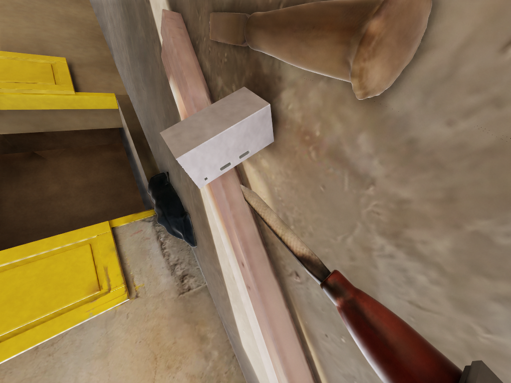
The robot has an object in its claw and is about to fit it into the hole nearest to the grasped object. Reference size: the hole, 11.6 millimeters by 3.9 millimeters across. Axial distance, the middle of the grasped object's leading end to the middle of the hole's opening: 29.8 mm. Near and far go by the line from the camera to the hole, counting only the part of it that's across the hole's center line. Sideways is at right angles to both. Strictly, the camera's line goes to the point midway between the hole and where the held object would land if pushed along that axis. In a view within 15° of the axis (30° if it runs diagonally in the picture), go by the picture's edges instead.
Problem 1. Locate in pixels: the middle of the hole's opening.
(225, 166)
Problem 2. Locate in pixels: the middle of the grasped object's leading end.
(240, 185)
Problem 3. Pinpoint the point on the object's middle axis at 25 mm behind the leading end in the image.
(259, 206)
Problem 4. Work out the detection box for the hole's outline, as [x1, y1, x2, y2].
[220, 162, 231, 170]
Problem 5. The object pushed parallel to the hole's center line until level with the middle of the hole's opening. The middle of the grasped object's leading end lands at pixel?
(223, 164)
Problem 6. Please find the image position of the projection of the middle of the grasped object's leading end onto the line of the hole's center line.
(242, 187)
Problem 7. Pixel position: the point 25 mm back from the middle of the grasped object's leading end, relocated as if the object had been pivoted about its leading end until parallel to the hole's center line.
(257, 206)
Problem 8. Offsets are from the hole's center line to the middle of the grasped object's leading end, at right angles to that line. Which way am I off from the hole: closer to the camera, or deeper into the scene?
Closer to the camera.
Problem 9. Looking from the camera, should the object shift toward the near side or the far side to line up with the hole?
Far side
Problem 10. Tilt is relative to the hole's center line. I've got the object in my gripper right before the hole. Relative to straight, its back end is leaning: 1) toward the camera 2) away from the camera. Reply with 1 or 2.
2
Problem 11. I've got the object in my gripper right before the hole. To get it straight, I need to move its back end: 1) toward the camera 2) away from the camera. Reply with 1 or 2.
1
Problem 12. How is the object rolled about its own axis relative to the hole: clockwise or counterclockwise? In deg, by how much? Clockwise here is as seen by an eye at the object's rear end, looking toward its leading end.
Unclear from this view: somewhere between 19.0 degrees clockwise and 10.0 degrees counterclockwise. A closer look or another angle would help.
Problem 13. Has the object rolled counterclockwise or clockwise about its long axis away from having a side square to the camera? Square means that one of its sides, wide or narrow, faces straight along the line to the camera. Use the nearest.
clockwise
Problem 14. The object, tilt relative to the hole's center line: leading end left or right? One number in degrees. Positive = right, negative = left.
-2.5
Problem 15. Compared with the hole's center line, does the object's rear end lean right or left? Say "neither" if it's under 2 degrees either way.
right
